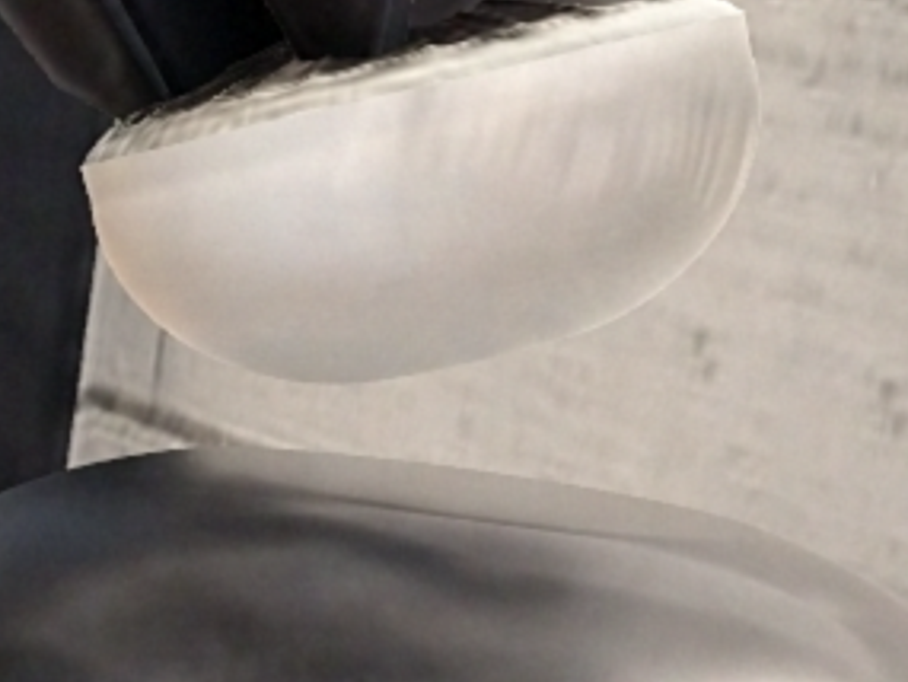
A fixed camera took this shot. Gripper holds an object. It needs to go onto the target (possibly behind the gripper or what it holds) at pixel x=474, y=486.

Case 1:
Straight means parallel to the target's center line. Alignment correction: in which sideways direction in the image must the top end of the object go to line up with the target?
Right

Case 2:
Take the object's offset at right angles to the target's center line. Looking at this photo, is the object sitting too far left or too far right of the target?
It's sitting too far left.
